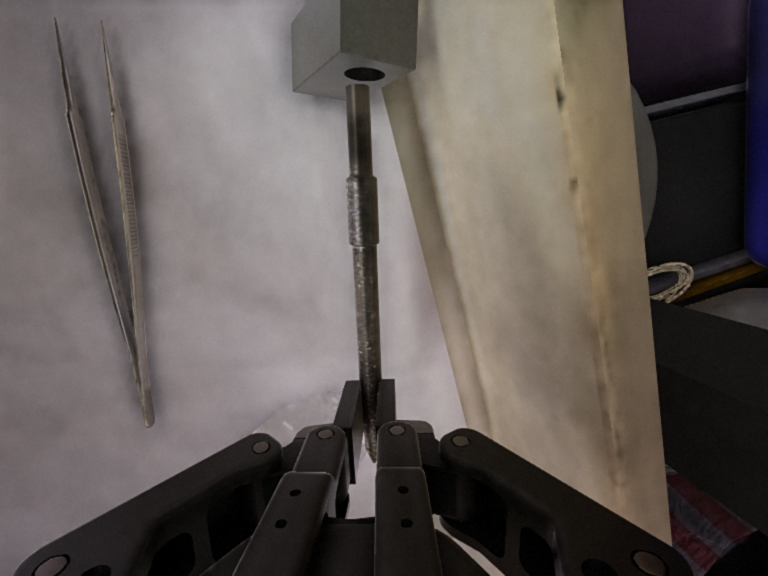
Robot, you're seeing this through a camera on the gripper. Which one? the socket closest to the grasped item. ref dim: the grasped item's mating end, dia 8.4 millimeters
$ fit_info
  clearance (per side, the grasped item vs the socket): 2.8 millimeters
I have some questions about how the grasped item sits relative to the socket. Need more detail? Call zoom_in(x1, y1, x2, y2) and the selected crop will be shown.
zoom_in(300, 40, 470, 210)
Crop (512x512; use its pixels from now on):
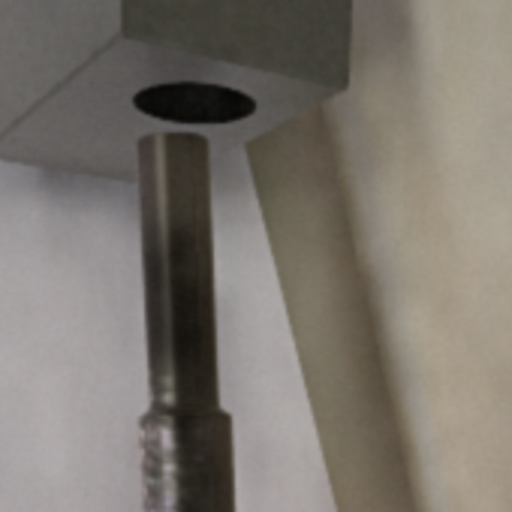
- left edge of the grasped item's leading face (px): [135, 141]
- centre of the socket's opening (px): [194, 104]
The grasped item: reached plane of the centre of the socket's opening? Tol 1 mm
no
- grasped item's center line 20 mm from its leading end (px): [180, 328]
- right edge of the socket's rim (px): [256, 107]
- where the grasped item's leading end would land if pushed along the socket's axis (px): [172, 99]
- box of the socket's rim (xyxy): [132, 82, 256, 124]
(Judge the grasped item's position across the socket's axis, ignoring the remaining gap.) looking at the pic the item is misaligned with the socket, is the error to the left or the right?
to the left
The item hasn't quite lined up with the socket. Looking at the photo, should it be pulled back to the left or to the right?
It should be pulled back to the right.
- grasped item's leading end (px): [172, 140]
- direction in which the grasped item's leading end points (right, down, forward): [-0.03, -0.97, -0.25]
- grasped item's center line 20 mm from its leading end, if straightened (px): [170, 327]
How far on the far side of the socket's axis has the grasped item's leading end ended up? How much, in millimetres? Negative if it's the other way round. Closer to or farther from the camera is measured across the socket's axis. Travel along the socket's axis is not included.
-1
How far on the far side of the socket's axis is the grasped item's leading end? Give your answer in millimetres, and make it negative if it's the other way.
-1
